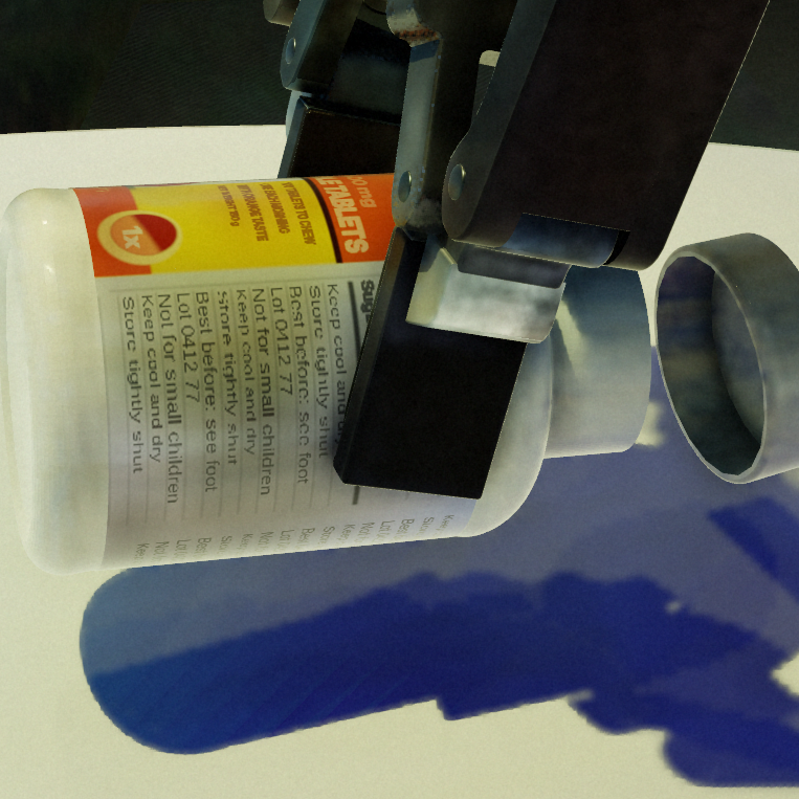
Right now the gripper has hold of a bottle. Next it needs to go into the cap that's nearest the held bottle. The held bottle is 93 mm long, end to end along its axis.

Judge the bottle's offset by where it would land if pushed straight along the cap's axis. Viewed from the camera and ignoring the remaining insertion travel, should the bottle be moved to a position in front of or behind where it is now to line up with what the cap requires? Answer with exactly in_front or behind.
behind
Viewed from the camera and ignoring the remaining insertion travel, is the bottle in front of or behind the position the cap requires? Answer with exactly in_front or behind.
in_front
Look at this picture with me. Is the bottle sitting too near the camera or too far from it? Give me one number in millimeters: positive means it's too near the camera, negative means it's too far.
+6 mm
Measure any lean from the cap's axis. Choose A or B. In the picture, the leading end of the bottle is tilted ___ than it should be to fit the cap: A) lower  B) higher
A
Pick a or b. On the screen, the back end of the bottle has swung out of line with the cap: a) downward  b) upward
b
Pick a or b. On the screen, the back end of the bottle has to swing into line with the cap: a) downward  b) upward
a
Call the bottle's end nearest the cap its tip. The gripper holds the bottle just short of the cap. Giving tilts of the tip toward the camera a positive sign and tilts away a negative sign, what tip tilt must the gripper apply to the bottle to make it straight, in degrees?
-2°
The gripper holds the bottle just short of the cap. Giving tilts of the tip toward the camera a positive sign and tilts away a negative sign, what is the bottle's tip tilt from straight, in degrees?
+2°
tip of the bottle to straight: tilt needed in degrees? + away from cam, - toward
+2°
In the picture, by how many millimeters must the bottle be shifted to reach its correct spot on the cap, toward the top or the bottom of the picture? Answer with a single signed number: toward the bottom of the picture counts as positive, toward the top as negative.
+7 mm
